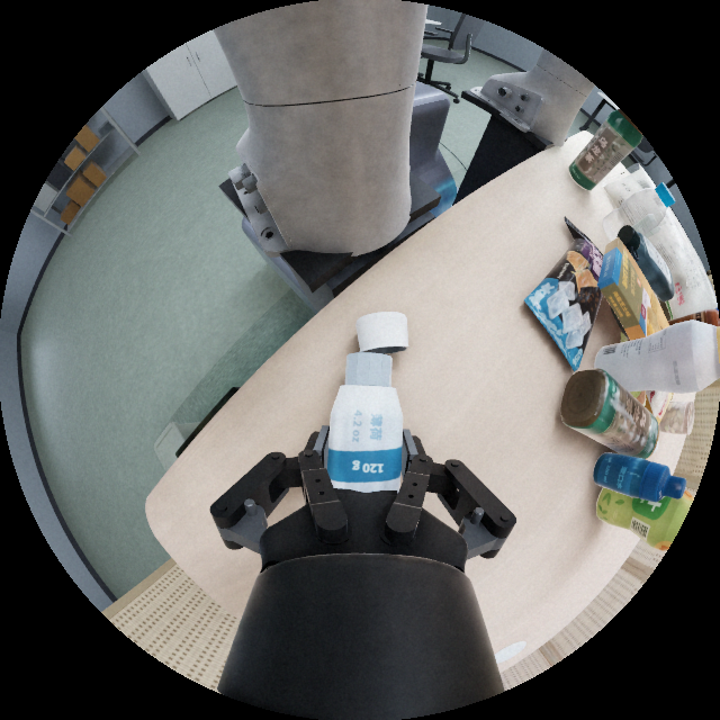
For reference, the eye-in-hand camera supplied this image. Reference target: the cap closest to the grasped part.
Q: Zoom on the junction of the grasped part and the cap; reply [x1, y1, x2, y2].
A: [290, 280, 490, 480]
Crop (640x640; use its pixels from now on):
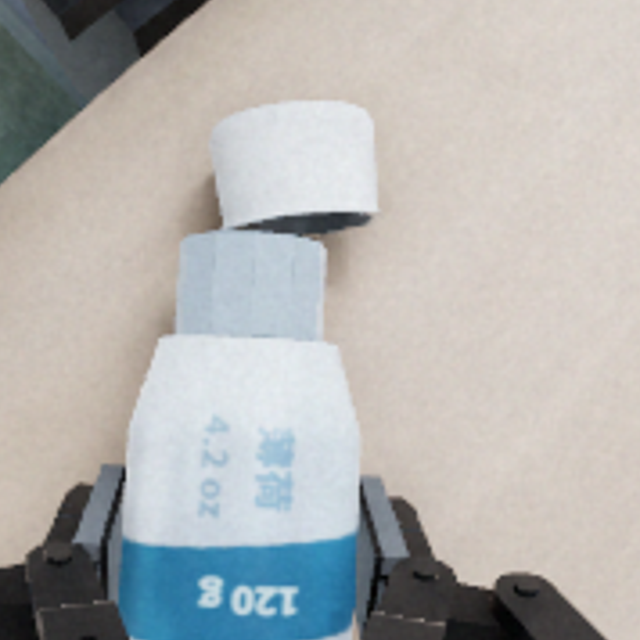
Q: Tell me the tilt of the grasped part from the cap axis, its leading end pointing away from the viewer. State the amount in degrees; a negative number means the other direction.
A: 4
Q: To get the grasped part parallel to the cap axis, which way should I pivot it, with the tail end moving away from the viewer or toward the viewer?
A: away
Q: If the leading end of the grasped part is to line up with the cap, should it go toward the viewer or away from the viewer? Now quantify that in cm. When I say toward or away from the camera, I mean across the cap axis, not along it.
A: Hard to tell from this view: probably between 0.80 cm toward and 1.60 cm away. I'd look again from closer, or from another side.
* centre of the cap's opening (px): [301, 226]
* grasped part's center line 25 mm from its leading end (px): [248, 356]
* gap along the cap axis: 0.46 cm
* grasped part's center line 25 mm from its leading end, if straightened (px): [263, 356]
